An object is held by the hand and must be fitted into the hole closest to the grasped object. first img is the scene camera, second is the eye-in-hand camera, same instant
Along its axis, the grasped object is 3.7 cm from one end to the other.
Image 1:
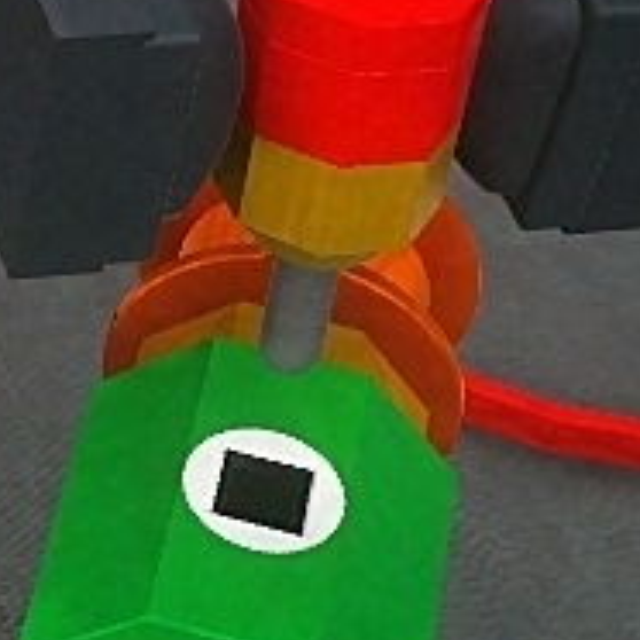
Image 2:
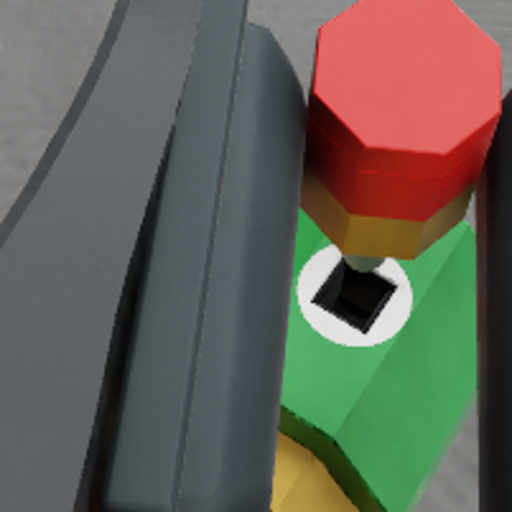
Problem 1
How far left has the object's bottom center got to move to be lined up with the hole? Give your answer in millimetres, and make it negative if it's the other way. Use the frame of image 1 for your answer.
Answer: -0.9
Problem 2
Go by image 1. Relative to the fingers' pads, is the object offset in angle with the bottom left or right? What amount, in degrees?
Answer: 0°
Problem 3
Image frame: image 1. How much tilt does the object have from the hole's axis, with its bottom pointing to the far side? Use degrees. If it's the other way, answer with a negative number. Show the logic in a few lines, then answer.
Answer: If it were straight, the object would be seen about 45° from end-on
It's seen about 52° from end-on
Its back end leans 52 - 45 = 7° to the far side, so its bottom points to the near side
Final answer: -7
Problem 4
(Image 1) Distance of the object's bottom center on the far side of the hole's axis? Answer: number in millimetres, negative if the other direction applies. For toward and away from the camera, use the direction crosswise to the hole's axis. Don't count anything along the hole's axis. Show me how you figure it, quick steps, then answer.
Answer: Image 1: bottom at (286, 363), hole at (263, 489)
Image 2: bottom at (362, 257), hole at (355, 293)
Let g be the gap along the axis, d the offset away from image 1's camera, and s the offset to the right in image 1
s ≈ -0.9 mm
In image 1 it looks 10.0 mm out along the axis: 0.67 g + 0.74 d = 10.0
In image 2 it looks 3.7 mm out along the axis: 0.52 g - 0.8 d + 0.3 s = 3.7
Solving: g = 11.9 mm, d = 2.8 mm
Final answer: 2.8
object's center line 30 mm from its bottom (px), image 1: (354, 44)
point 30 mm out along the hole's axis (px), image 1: (337, 223)
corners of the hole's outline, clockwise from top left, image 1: (230, 449), (310, 470), (297, 531), (215, 509)
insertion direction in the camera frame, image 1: [-0.05, 0.74, 0.67]
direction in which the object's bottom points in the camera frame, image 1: [-0.05, 0.82, 0.58]
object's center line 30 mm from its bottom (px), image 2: (398, 110)
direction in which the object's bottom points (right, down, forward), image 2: [-0.11, 0.63, 0.77]
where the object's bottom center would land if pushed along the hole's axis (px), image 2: (348, 315)
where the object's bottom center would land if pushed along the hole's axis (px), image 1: (259, 462)
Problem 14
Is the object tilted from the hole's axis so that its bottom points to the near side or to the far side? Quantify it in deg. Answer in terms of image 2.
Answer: far side, 7°
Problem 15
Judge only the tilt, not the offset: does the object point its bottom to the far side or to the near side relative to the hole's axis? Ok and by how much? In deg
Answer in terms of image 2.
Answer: far side, 7°
